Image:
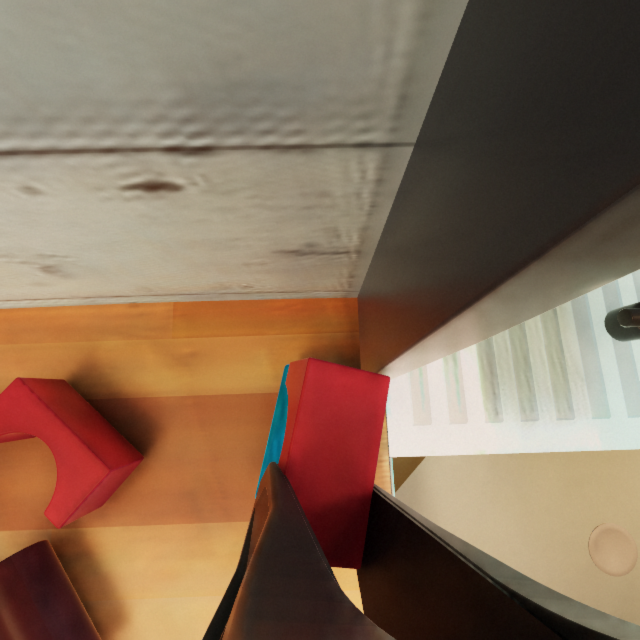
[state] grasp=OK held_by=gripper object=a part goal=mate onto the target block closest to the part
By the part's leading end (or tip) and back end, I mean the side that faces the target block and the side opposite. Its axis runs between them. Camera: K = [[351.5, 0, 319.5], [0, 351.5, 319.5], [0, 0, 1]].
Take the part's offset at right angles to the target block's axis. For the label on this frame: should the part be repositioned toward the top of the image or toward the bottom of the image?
Top
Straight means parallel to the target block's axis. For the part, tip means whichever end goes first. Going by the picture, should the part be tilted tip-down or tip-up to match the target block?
tip-down
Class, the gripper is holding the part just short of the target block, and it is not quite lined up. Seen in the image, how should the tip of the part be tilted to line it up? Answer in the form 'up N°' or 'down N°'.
down 2°
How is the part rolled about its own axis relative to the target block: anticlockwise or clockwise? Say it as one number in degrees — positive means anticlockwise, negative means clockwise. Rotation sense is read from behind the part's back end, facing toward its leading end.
0
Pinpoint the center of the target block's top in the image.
(304, 437)
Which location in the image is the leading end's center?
(309, 445)
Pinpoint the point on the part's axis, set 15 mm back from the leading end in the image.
(321, 453)
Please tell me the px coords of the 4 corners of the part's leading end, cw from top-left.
(289, 361), (358, 377), (330, 533), (253, 525)
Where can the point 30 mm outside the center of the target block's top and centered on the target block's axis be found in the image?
(300, 449)
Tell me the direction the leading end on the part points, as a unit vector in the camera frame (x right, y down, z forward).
[-0.30, 0.16, 0.94]
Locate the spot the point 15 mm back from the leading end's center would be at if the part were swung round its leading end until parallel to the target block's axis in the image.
(308, 452)
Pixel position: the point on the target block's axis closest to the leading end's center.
(303, 440)
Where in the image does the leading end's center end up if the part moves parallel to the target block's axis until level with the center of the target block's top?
(310, 442)
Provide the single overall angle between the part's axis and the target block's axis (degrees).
17
